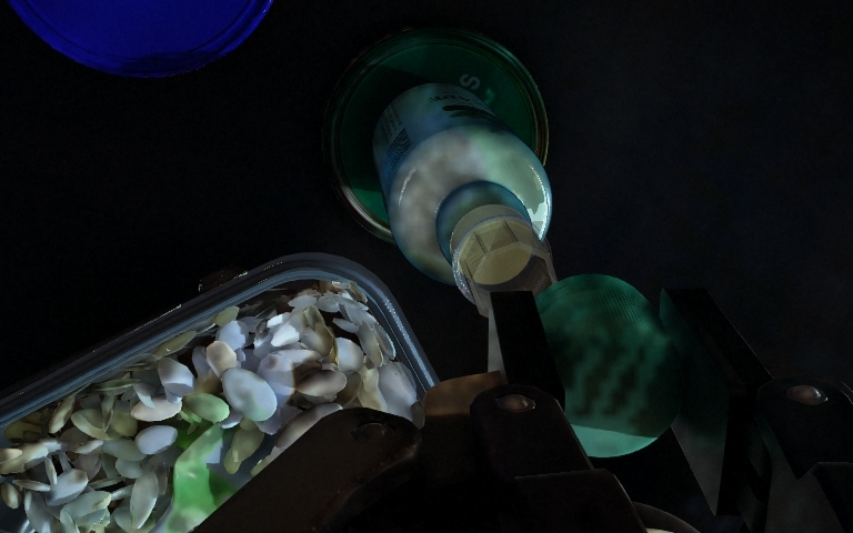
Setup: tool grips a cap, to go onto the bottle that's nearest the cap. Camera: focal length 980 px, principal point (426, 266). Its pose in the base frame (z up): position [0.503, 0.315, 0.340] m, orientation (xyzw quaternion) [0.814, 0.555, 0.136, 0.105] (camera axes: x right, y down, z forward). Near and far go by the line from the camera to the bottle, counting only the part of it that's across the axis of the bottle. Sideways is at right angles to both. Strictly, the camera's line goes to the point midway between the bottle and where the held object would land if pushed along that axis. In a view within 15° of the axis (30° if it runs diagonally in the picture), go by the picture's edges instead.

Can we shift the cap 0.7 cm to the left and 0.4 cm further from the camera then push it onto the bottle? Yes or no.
No. Swing the cap's tail end 5° to the right, pivoting on its leading end. Then make that move, and push it straight on.

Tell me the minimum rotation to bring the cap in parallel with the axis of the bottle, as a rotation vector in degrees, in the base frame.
[-5, -1, 0]

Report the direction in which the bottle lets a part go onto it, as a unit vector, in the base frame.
[0.00, 0.00, -1.00]

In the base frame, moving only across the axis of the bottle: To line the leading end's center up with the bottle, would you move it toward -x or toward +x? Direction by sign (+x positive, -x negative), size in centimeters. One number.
0.5

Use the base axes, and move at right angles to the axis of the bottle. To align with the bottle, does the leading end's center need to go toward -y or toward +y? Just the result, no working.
-y

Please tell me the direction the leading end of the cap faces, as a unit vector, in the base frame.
[-0.01, 0.09, -1.00]
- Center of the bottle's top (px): (514, 285)
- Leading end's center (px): (586, 337)
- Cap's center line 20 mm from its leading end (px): (609, 390)
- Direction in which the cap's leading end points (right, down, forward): [-0.03, -0.36, 0.93]

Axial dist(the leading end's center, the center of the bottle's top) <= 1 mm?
No
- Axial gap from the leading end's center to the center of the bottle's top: 4.7 cm
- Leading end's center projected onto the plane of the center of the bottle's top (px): (532, 255)
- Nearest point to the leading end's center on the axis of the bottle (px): (563, 373)
